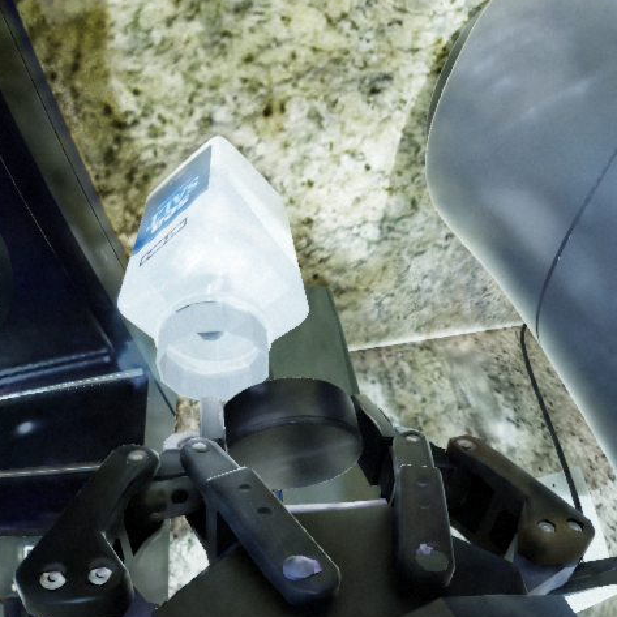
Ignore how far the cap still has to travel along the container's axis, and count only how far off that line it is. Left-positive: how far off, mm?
-29.4 mm
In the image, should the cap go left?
Yes
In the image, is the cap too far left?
No
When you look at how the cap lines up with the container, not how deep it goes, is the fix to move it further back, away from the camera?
No
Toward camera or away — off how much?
3.8 mm away from the camera.
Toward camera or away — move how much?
3.8 mm toward the camera.
